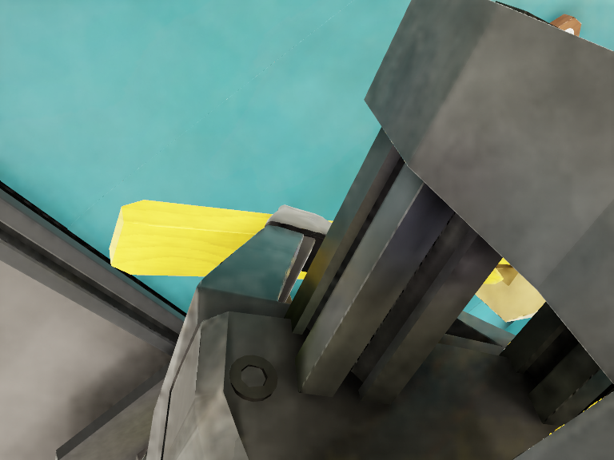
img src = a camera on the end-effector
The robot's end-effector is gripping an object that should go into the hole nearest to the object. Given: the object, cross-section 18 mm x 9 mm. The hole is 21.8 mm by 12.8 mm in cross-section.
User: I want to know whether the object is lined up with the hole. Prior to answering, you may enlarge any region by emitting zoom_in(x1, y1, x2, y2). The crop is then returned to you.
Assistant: zoom_in(450, 210, 600, 360)
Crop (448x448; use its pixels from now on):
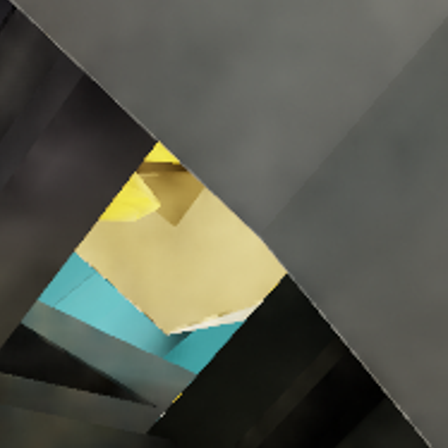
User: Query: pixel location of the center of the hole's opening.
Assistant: (182, 147)
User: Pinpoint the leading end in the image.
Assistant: (177, 158)
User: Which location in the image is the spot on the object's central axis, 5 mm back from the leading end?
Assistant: (156, 157)
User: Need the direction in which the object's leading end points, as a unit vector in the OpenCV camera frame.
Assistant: [0.83, 0.08, 0.55]
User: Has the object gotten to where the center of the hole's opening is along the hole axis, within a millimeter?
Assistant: No
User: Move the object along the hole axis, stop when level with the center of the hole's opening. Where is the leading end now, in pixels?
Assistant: (236, 156)
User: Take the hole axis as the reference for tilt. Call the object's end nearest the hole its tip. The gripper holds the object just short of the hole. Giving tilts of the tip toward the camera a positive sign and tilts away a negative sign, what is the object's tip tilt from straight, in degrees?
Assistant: +4.4°
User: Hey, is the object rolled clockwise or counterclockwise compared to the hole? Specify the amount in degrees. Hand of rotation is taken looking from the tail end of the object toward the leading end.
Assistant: Clockwise, 10.3°
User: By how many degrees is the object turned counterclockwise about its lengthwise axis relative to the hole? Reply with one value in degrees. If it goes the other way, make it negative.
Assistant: -10.3
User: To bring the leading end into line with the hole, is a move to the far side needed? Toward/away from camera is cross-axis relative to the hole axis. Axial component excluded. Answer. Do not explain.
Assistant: Yes
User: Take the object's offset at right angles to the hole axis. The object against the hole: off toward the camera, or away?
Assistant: toward the camera
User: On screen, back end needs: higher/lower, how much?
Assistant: Lower, 3.6°
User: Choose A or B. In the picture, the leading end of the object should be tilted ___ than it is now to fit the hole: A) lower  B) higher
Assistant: B
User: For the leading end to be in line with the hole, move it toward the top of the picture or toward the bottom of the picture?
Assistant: Up
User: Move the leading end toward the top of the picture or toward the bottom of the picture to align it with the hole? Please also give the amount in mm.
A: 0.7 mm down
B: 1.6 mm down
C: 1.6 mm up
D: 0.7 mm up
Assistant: C
